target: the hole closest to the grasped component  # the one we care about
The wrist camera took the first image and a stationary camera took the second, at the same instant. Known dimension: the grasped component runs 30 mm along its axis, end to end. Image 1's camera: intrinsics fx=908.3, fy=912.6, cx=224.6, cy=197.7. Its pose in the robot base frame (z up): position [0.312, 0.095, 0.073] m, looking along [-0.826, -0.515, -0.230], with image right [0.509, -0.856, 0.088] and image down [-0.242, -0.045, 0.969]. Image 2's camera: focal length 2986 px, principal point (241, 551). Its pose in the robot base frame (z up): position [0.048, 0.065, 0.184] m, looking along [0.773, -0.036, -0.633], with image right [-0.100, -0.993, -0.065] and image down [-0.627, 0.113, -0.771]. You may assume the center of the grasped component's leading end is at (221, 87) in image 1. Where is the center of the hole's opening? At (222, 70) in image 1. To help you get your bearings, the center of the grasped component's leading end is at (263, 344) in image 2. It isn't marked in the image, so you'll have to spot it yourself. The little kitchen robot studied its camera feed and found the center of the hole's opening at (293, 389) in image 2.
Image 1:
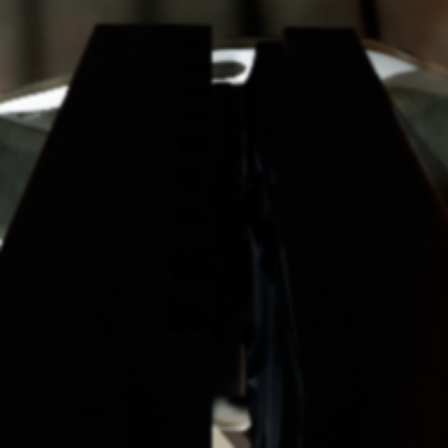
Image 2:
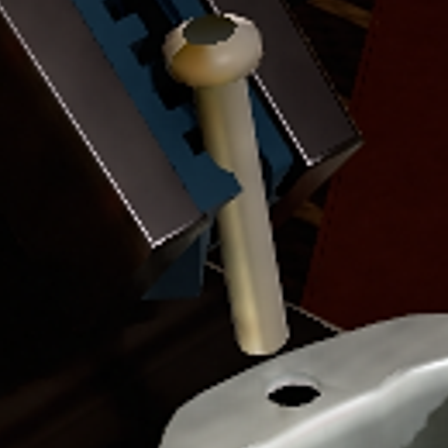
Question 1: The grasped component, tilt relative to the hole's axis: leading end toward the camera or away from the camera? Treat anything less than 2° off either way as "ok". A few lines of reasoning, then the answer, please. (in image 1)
If it were straight, the grasped component would be seen about 70° from end-on
It's seen about 70° from end-on
Its back end leans 70 - 70 = 0°
Final answer: ok
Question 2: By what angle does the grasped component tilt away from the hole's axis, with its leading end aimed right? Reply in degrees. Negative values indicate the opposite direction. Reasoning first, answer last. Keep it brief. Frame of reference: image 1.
Leading end at (221, 87)
30 mm back along its center line: (219, 427)
If it were straight, that would be at (253, 425)
The difference has a component of 33.6 px left
At about 11.95 px/mm, that's 33.6 / 11.95 = 2.8 mm
Its back end leans asin(2.8 / 30) = 5° that way, so its leading end points right
Final answer: +5
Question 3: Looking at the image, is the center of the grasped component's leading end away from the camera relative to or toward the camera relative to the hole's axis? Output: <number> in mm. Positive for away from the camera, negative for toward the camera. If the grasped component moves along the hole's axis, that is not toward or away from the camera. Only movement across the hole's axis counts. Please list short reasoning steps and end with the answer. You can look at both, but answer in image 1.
Image 1: leading end at (221, 87), hole at (222, 70)
Image 2: leading end at (263, 344), hole at (293, 389)
Let g be the gap along the axis, d the offset away from image 1's camera, and s the offset to the right in image 1
s ≈ -0.2 mm
In image 1 it looks 1.5 mm out along the axis: 0.93 g + 0.36 d = 1.5
In image 2 it looks 3.9 mm out along the axis: 0.81 g - 0.47 d + 0.35 s = 3.9
Solving: g = 2.9 mm, d = -3.4 mm
Final answer: -3.4
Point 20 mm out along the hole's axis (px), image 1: (241, 278)
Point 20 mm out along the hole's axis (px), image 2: (279, 180)
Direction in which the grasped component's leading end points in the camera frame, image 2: [0.14, 0.73, 0.67]
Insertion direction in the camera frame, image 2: [0.07, 0.77, 0.63]
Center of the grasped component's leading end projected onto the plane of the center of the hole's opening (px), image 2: (266, 373)
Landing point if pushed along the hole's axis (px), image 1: (219, 57)
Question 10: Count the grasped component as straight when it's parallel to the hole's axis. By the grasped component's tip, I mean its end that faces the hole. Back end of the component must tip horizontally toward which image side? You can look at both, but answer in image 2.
Right
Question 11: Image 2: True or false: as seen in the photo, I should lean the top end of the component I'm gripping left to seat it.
False
